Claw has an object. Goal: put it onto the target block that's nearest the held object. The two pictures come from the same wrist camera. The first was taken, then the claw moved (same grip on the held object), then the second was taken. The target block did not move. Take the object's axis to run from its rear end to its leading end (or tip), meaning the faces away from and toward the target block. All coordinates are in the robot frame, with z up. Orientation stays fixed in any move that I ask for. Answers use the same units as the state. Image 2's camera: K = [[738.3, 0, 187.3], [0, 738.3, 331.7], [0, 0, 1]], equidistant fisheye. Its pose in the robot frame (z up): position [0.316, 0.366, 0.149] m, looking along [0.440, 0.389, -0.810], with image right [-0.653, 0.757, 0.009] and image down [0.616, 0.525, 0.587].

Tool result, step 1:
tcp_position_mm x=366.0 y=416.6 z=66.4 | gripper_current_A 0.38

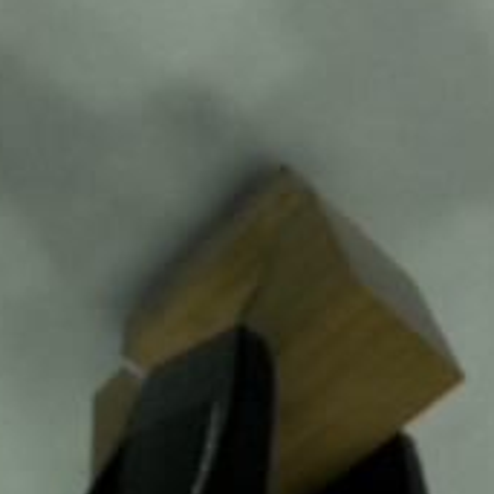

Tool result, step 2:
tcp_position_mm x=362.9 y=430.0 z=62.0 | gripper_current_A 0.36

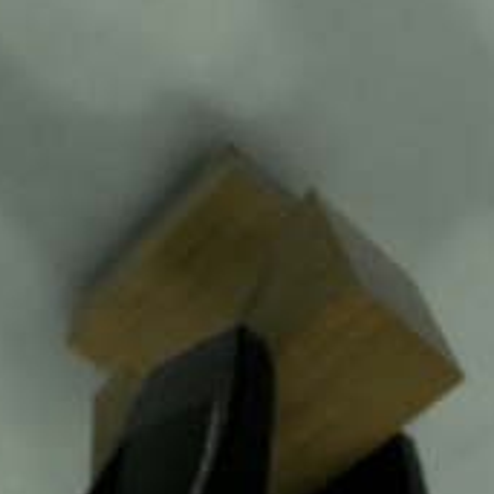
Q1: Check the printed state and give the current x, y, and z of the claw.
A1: x=362.9 y=430.0 z=62.0
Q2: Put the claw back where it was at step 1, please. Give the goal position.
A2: x=366.0 y=416.6 z=66.4
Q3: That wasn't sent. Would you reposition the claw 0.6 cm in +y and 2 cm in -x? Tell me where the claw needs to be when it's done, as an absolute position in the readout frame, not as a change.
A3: x=342.9 y=436.0 z=62.0
